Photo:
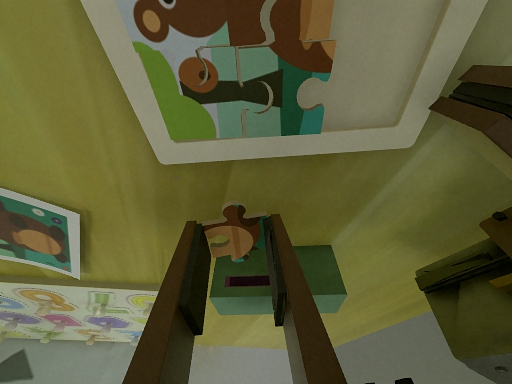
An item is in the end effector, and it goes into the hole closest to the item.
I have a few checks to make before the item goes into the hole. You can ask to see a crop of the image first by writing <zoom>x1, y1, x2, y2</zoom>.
<zoom>190, 160, 340, 310</zoom>
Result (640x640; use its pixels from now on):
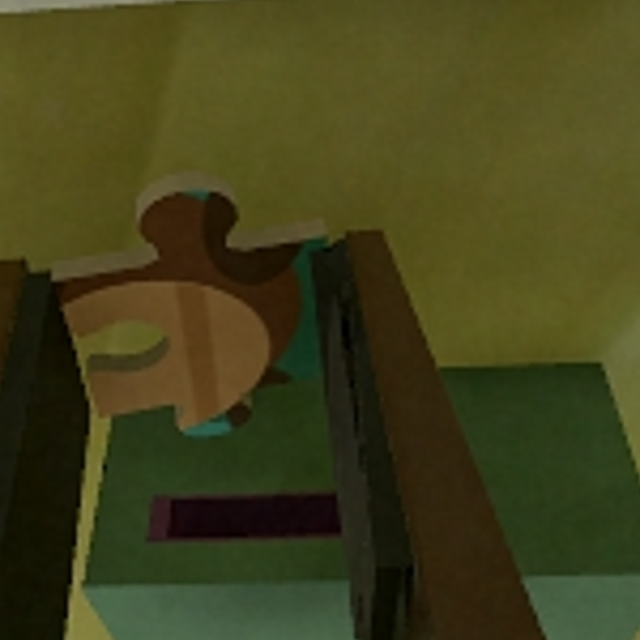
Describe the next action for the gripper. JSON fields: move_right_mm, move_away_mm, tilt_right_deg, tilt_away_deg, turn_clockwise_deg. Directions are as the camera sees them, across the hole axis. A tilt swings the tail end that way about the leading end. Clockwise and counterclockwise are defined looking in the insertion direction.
{"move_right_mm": 5.8, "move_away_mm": -6.8, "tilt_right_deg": -3, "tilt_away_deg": 3, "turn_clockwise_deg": 12}
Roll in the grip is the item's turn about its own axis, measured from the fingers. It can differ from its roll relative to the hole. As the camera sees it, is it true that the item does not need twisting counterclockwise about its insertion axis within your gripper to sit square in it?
Yes
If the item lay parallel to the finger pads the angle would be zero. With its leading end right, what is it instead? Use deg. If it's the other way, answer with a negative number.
0
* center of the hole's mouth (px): [277, 515]
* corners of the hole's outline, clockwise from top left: [171, 499], [385, 493], [389, 533], [166, 539]
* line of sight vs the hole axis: 24°
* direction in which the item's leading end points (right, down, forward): [0.01, 0.72, 0.69]
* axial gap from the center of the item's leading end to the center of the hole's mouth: 17.0 mm
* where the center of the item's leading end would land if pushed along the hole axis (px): [230, 483]
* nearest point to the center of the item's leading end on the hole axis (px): [267, 460]
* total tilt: 4°
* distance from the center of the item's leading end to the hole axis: 8.9 mm
